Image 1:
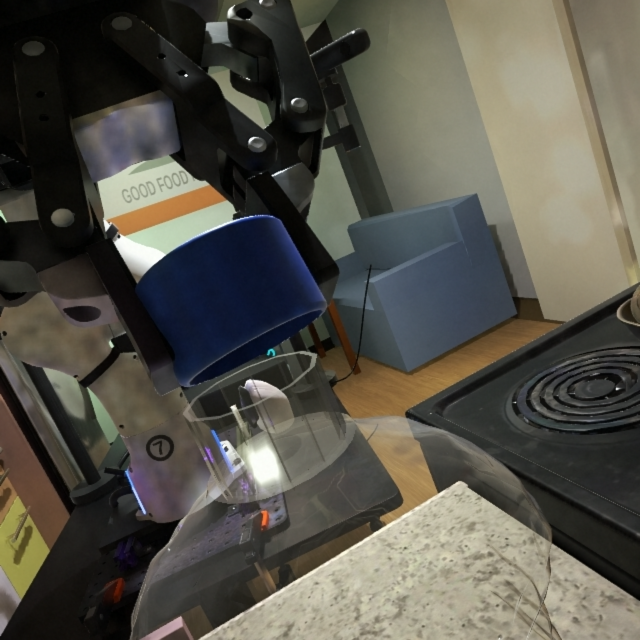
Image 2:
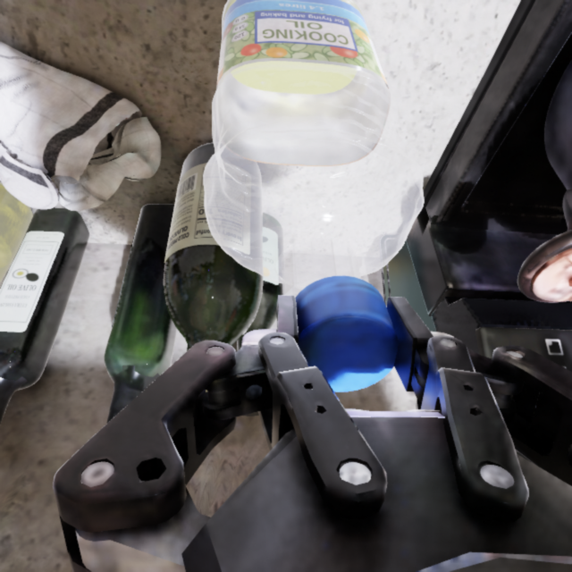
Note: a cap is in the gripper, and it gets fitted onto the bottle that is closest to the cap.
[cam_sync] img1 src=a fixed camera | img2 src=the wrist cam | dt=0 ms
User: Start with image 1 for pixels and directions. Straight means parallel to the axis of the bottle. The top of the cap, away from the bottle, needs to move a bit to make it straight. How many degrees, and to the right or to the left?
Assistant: 5° to the right

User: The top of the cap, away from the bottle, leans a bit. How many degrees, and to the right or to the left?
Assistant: 5° to the left

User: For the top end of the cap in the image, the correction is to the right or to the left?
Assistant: right

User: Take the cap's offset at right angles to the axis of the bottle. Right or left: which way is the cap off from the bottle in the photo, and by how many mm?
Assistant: Right, 5.1 mm

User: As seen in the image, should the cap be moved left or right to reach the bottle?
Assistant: Left

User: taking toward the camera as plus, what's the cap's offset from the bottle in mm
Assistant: -1.9 mm

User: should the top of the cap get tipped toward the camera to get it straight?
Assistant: yes
